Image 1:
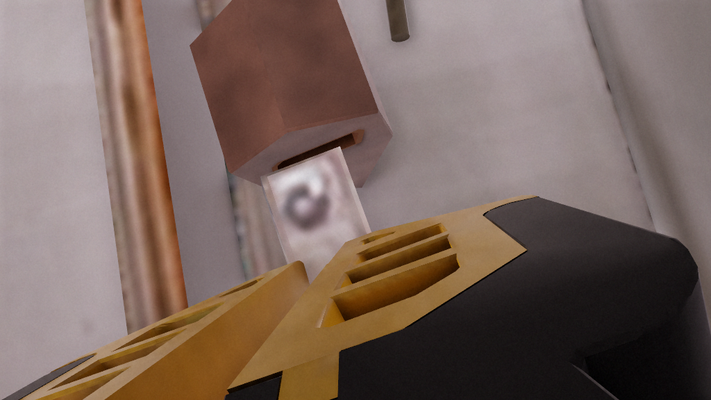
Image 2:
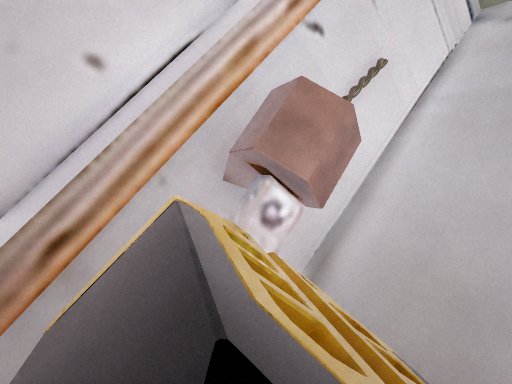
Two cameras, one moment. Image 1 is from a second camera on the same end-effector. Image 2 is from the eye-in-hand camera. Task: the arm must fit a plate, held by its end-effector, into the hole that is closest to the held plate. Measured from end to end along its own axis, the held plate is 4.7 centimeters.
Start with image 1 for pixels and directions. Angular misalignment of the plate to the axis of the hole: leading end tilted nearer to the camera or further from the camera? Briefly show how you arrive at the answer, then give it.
Leading end at [297, 163]
10 mm back along its center line: [316, 217]
If it were straight, that would be at [315, 217]
The difference has a component of 0.4 px further from the camera
At about 1.15 px/mm, that's 0.4 / 1.15 = 0.3 mm
Its back end leans asin(0.3 / 10) = 2° that way, so its leading end points nearer to the camera
So: nearer

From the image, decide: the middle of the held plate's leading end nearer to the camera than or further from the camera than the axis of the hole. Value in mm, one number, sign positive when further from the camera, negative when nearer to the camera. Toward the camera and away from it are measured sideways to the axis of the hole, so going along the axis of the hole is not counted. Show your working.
Image 1: leading end at [297, 163], hole at [316, 153]
Image 2: leading end at [284, 189], hole at [274, 180]
Let g be the gap along the axis, d the offset away from image 1's camera, and s the offset to the right in image 1
s ≈ -3.8 mm
In image 1 it looks 0.6 mm out along the axis: 0.96 g + 0.29 d + 0.01 s = 0.6
In image 2 it looks 3.7 mm across the axis (right is positive): -0.62 d + 0.78 s = 3.7
Solving: g = 3.9 mm, d = -10.7 mm
So: -10.7
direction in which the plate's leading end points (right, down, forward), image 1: [-0.34, -0.93, 0.16]
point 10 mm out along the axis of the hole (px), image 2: [257, 207]
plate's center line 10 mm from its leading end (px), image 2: [265, 219]
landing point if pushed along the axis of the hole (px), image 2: [291, 177]
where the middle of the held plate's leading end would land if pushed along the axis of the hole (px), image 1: [290, 143]

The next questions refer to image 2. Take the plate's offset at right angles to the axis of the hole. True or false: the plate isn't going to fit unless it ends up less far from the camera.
False
